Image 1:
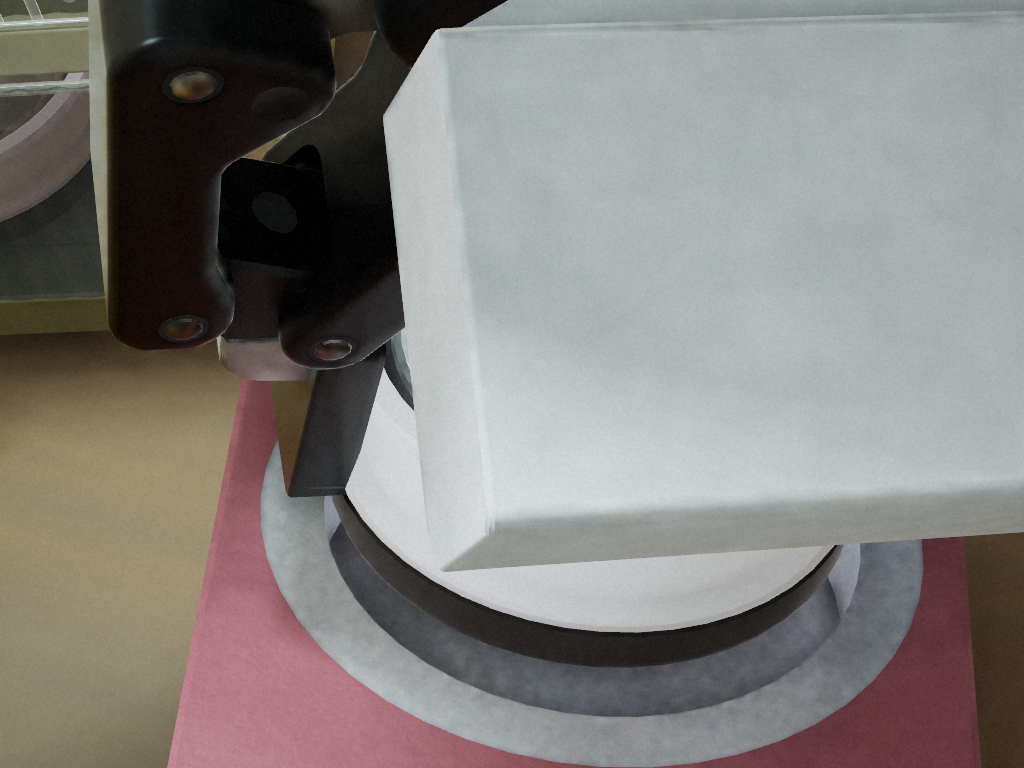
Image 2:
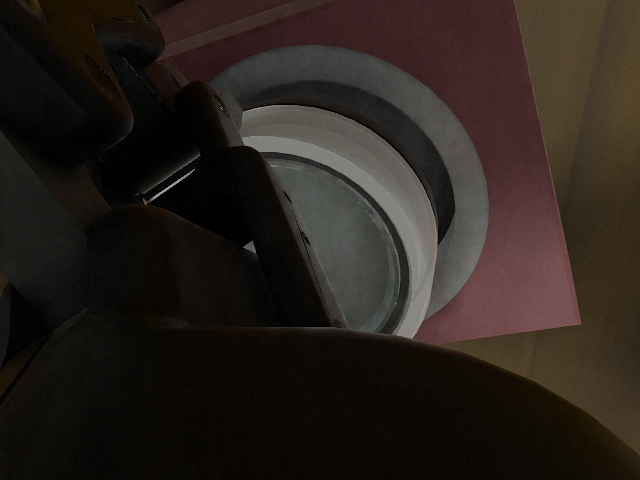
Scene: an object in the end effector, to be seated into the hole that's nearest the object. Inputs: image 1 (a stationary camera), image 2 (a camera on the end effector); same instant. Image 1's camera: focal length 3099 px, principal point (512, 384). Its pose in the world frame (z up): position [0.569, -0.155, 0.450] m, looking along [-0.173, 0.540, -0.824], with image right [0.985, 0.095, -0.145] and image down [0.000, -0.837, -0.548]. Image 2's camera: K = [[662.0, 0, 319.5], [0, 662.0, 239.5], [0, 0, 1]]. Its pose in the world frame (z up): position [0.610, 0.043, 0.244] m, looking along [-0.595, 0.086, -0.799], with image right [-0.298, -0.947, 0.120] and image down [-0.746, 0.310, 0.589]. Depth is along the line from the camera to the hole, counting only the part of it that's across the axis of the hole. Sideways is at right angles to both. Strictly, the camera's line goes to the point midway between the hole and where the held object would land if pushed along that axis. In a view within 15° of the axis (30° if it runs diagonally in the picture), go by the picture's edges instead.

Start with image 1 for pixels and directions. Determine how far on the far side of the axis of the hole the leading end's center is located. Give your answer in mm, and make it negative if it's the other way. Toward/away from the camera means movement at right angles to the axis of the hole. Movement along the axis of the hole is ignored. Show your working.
Image 1: leading end at (587, 483), hole at (593, 518)
Image 2: leading end at (307, 221), hole at (320, 210)
Let g be the gap along the axis, d the offset away from image 1's camera, and s the offset to the right in image 1
s ≈ -1.4 mm
In image 1 it looks 4.6 mm out along the axis: 0.73 g + 0.68 d = 4.6
In image 2 it looks -1.8 mm across the axis (right is positive): -0.78 d - 0.63 s = -1.8
Solving: g = 3.1 mm, d = 3.4 mm
=> +3.4

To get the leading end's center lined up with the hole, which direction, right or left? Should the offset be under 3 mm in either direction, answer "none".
none

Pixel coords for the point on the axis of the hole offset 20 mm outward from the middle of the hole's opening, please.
(609, 407)

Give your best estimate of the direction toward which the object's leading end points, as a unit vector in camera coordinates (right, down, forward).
[-0.10, 0.76, 0.65]

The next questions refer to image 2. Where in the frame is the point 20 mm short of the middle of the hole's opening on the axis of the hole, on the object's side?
(302, 246)

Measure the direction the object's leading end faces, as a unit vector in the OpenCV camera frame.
[0.23, -0.48, 0.84]

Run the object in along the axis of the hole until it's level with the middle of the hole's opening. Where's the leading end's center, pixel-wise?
(310, 216)

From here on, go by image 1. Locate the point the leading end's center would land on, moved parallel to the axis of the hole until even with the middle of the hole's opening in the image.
(585, 499)

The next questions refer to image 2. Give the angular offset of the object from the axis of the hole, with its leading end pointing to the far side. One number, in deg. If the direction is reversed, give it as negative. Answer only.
0
